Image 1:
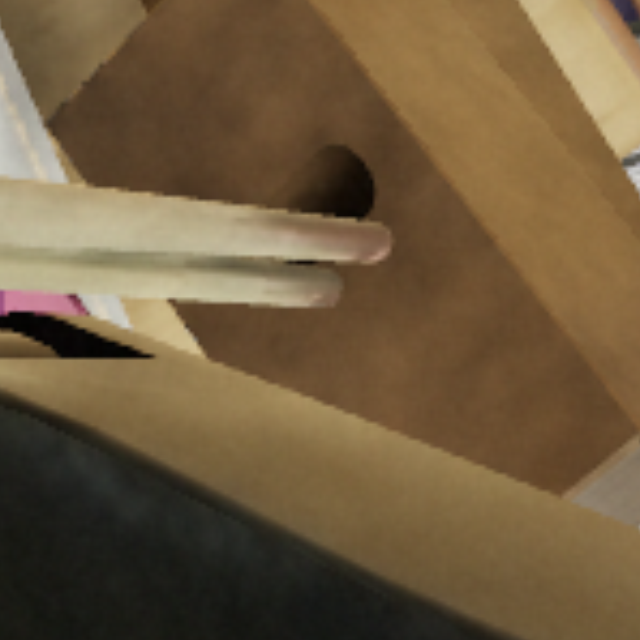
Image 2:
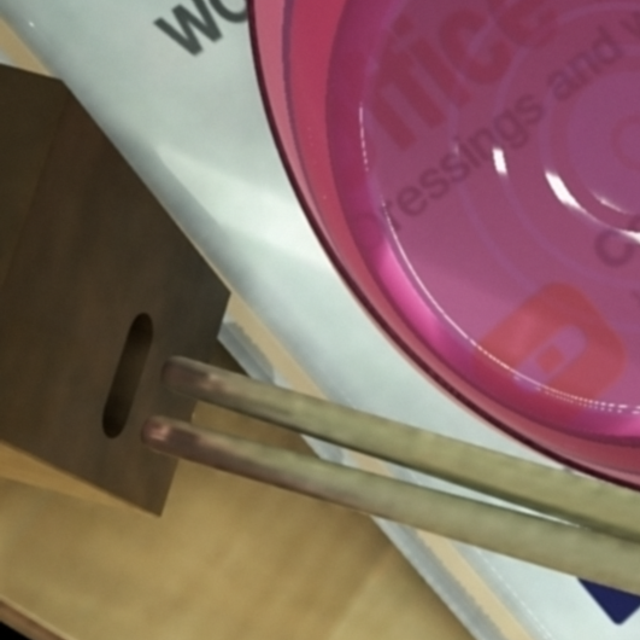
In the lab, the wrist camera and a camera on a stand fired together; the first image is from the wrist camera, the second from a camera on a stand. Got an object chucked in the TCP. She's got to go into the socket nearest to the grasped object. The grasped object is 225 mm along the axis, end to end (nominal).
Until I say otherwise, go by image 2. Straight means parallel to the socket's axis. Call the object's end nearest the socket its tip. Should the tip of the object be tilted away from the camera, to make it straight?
Yes

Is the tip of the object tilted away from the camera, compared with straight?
No

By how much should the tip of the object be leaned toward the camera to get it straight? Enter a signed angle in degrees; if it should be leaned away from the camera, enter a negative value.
-3°

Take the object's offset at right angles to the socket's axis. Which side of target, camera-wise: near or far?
Near.

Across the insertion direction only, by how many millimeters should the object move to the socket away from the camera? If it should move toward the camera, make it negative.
+9.9 mm

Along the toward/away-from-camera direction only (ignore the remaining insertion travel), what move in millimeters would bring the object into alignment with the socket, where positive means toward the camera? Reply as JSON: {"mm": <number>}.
{"mm": -9.9}

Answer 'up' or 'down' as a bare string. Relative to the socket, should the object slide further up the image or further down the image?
up

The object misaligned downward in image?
Yes

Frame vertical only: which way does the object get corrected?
Toward the top
